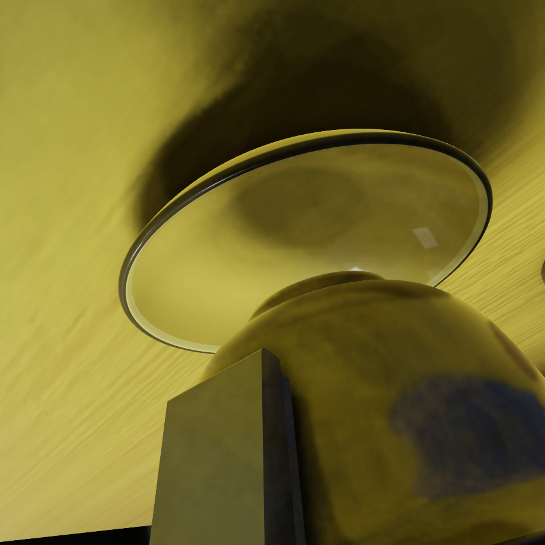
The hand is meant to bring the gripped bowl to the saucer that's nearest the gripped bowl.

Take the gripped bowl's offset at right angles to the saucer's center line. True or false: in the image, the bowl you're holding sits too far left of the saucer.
True

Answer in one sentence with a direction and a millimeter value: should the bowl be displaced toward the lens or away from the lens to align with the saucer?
It should be displaced 12.2 mm away from the lens.
